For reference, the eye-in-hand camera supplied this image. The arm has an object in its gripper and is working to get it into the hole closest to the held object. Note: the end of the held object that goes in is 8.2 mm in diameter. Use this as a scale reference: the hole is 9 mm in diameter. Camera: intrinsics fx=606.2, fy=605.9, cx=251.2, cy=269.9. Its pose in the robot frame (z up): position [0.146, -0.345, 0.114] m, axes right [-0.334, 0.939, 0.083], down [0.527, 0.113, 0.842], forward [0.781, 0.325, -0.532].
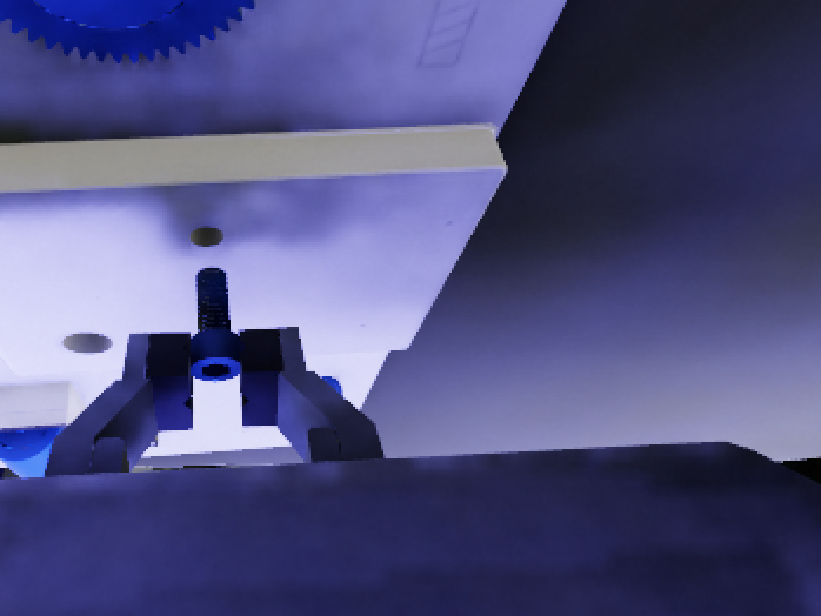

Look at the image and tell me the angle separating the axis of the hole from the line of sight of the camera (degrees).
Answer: 54°
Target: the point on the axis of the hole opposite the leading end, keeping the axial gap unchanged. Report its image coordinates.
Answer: (208,266)
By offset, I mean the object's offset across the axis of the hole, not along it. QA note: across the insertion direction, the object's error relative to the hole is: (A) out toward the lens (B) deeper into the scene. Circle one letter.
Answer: B
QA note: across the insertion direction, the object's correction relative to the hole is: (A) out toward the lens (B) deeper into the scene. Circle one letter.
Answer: A
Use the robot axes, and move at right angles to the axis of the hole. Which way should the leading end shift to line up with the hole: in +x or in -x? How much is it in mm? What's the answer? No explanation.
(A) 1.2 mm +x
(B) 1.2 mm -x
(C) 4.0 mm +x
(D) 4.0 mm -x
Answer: D
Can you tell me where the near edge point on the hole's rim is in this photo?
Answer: (206,227)
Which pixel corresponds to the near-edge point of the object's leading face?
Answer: (210,265)
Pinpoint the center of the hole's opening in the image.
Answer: (206,237)
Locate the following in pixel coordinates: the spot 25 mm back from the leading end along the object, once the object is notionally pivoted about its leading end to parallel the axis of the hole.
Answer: (216,361)
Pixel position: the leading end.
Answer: (211,274)
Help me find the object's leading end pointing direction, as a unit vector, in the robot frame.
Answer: [0.06, 0.03, -1.00]
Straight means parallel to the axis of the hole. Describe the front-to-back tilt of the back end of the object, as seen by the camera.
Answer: Leaning toward the camera
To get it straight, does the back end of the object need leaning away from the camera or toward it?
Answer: Away from the camera
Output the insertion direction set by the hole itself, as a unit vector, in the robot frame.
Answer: [0.00, 0.00, -1.00]
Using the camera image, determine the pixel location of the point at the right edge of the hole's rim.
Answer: (223,236)
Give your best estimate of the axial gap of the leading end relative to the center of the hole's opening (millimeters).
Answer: 9.2 mm
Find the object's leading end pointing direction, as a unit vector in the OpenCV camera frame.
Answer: [-0.07, -0.81, 0.58]
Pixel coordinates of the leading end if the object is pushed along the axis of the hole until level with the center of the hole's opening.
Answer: (209,246)
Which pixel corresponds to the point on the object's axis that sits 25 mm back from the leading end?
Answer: (214,359)
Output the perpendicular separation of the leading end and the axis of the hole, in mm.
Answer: 4.4 mm
